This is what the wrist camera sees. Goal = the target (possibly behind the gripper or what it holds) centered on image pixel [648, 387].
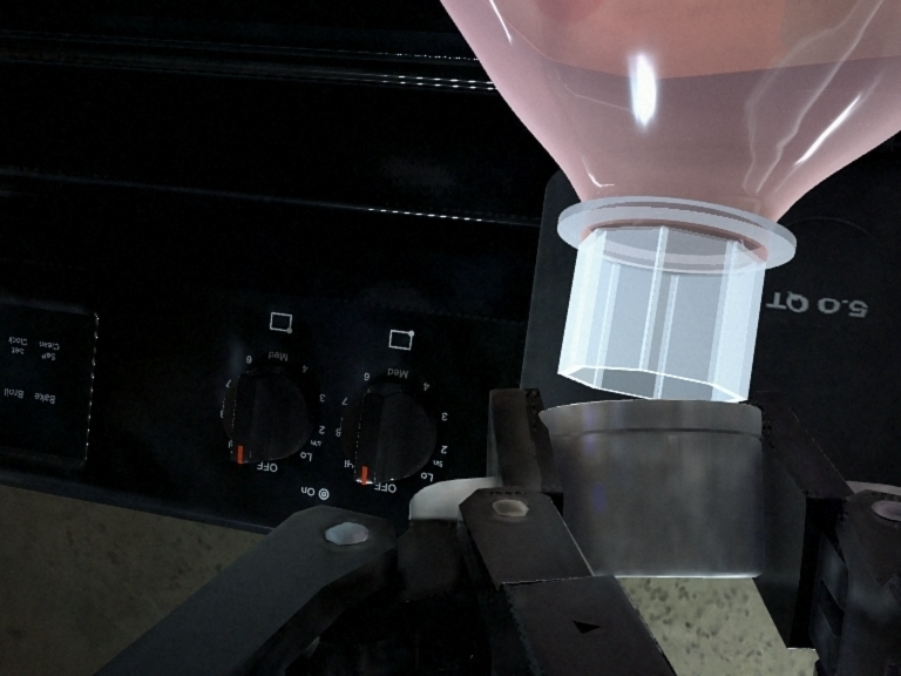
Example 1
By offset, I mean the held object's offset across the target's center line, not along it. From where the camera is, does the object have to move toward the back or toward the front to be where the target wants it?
front
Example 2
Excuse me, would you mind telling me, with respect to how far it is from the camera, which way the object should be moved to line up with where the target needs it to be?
Nearer the camera
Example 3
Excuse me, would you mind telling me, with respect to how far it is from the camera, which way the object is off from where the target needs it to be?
Too far from the camera
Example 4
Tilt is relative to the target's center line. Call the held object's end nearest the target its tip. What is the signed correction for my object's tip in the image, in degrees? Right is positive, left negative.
10°
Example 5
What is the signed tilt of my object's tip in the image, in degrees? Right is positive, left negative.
-10°
